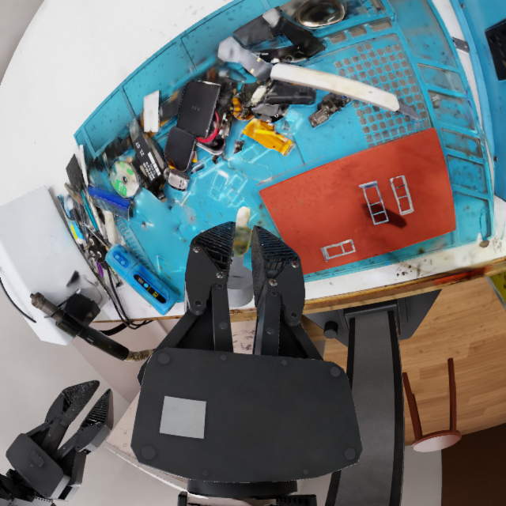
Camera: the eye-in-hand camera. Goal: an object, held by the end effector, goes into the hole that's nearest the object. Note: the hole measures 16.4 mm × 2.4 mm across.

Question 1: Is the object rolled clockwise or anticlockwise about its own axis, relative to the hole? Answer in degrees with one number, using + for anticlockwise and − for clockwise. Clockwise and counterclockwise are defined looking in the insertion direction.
7
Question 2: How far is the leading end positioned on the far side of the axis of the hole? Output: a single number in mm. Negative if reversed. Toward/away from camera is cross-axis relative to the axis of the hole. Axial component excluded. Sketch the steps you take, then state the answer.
Leading end at (239, 256), hole at (235, 276)
Gap along the axis ≈ 18.8 mm
Pushed straight in, it lands at (238, 274)
Its miss has a component of 2.3 px further from the camera
Scale that way ≈ 0.69 px/mm
Offset = 2.3 / 0.69 = 3.3 mm
So: 3.3
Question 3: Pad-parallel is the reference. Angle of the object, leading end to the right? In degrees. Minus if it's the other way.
7
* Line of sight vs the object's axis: 59°
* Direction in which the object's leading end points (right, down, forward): [-0.09, 0.86, 0.50]
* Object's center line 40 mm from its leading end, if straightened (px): (241, 213)
